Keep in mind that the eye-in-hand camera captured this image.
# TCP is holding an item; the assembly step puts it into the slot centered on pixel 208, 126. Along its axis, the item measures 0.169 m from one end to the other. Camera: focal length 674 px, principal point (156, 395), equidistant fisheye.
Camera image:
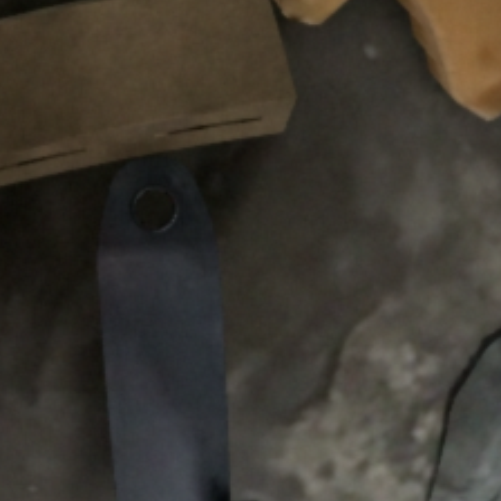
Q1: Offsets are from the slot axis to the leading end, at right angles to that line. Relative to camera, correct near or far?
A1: Near
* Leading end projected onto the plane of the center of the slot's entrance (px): (148, 142)
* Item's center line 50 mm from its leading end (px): (166, 390)

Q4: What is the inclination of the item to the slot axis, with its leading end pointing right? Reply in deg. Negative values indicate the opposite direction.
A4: 8

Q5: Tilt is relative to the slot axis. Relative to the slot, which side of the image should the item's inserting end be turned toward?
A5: Left
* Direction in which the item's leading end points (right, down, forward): [-0.07, -0.98, -0.20]

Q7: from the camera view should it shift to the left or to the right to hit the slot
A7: to the right

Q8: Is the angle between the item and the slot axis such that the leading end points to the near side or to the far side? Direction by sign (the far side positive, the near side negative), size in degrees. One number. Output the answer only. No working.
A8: -10

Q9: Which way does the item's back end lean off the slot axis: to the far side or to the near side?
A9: Far side
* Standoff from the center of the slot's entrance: 3.3 mm
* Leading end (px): (150, 157)
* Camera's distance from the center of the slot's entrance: 14.3 cm
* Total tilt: 12°
